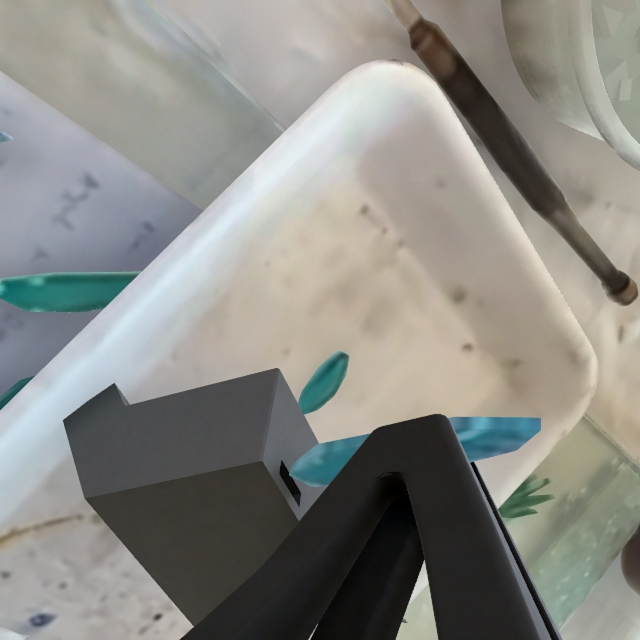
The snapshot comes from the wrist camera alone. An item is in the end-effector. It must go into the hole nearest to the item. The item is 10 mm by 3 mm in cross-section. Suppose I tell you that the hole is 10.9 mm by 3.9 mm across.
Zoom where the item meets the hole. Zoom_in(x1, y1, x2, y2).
zoom_in(240, 410, 380, 550)
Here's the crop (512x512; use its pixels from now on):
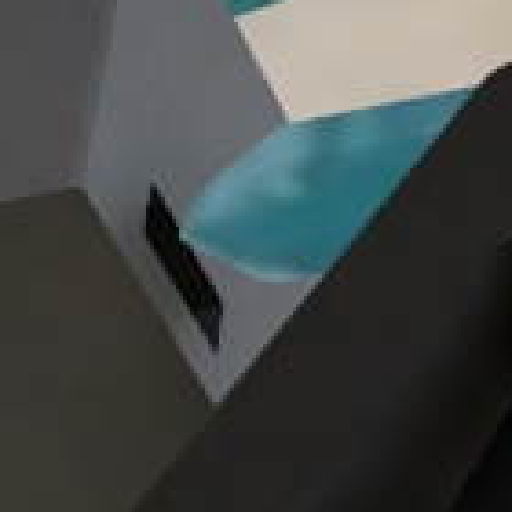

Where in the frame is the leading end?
[192, 227]

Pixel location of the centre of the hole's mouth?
[184, 269]

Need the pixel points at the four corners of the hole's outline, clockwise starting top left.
[151, 179], [223, 303], [217, 357], [143, 232]

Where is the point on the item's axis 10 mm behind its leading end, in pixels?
[345, 199]

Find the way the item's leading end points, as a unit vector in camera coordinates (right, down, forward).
[-0.84, 0.26, 0.48]

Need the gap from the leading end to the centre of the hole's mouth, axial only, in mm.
1.8 mm

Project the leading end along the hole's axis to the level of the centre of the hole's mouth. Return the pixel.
[163, 233]

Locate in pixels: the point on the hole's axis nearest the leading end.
[213, 263]

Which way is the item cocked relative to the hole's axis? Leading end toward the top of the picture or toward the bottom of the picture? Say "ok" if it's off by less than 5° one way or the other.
ok

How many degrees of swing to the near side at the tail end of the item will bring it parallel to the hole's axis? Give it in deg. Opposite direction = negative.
-13

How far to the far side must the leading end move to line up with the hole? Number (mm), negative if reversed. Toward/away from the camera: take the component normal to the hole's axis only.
2.3
